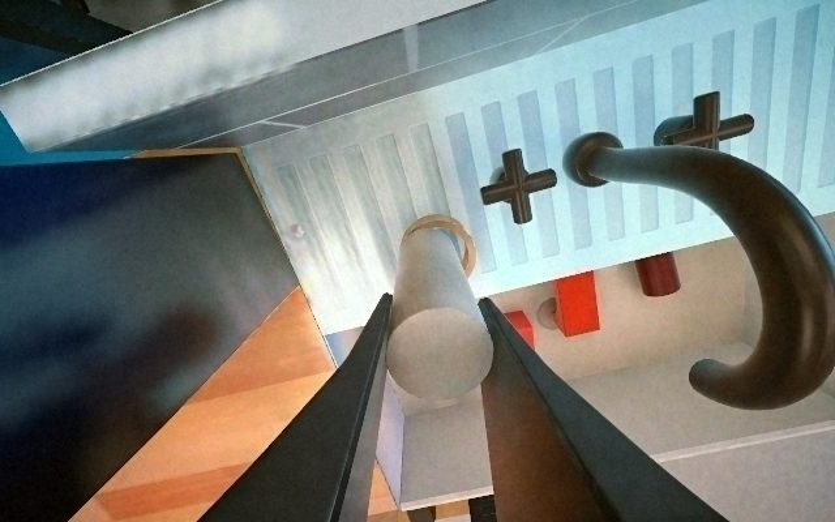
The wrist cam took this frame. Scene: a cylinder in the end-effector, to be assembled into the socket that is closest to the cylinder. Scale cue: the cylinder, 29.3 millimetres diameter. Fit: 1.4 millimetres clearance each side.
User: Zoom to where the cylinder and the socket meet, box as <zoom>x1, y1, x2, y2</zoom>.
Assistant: <zoom>330, 140, 550, 360</zoom>
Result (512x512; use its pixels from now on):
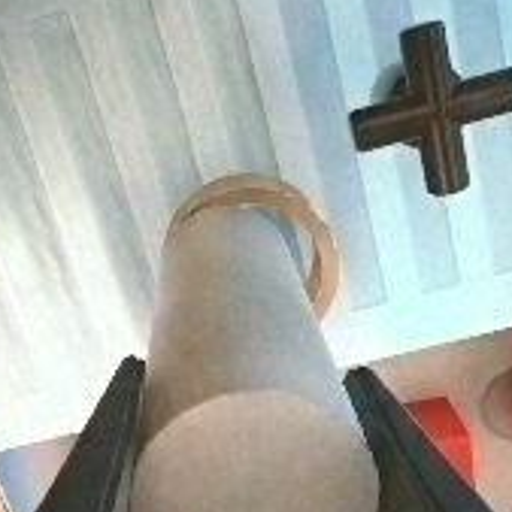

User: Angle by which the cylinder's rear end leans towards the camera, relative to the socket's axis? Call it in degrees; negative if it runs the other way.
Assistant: +1

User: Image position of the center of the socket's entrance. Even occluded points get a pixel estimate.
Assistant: [249, 275]

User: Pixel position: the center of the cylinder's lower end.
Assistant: [225, 268]

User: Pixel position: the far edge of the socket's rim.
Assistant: [257, 341]

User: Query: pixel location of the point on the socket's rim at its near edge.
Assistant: [241, 204]

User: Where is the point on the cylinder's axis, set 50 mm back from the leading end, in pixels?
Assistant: [237, 364]

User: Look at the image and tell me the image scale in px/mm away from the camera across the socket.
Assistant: 4.2

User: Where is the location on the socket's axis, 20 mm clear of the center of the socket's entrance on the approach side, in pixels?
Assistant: [255, 308]

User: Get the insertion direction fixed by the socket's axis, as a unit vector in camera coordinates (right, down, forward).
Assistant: [0.00, -0.34, 0.94]

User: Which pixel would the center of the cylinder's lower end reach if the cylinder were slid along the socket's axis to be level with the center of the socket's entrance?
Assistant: [225, 268]
